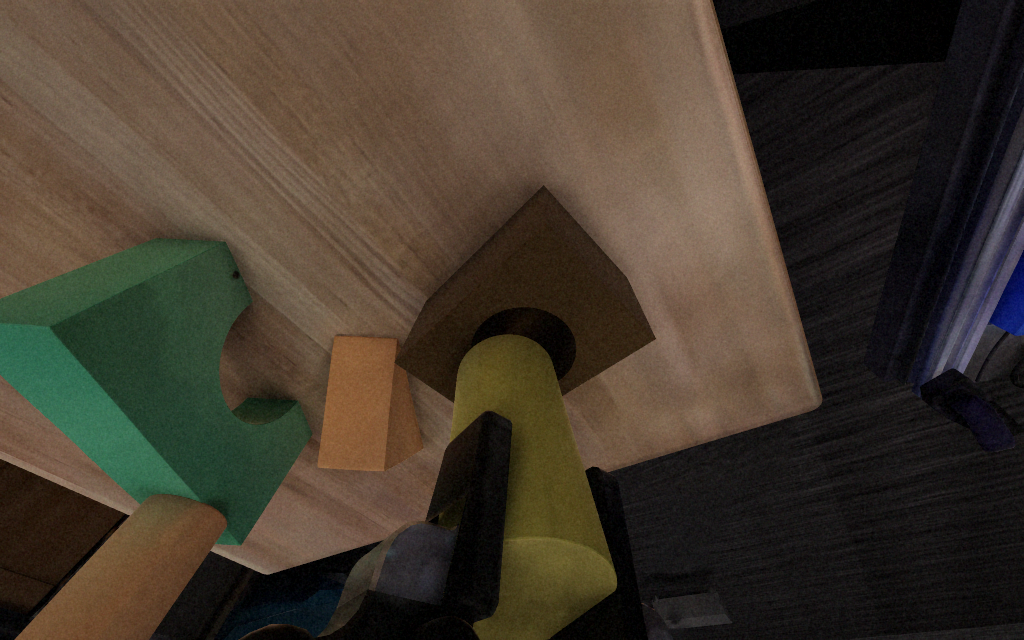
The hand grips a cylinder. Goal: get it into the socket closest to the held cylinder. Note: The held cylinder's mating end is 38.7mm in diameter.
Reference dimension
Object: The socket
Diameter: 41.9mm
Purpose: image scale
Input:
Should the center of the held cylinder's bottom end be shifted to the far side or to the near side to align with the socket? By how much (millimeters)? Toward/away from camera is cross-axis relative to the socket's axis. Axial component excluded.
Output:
9 mm to the near side

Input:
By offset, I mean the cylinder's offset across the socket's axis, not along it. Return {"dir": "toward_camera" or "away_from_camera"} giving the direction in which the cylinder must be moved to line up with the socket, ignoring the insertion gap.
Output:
{"dir": "toward_camera"}

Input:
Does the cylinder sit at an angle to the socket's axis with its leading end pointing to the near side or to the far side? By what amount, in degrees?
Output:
8.8° to the far side

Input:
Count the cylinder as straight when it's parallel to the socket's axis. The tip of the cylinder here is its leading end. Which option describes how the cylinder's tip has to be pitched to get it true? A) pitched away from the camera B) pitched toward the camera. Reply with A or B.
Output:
B

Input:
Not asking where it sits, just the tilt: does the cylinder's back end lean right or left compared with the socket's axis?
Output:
right

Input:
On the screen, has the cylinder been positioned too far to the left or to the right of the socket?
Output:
It has been positioned too far to the left.
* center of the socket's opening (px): [523, 352]
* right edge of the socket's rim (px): [576, 356]
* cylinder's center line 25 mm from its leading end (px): [509, 420]
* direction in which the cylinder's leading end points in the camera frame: [-0.06, -0.43, 0.90]
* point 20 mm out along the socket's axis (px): [521, 389]
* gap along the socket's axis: 5 mm
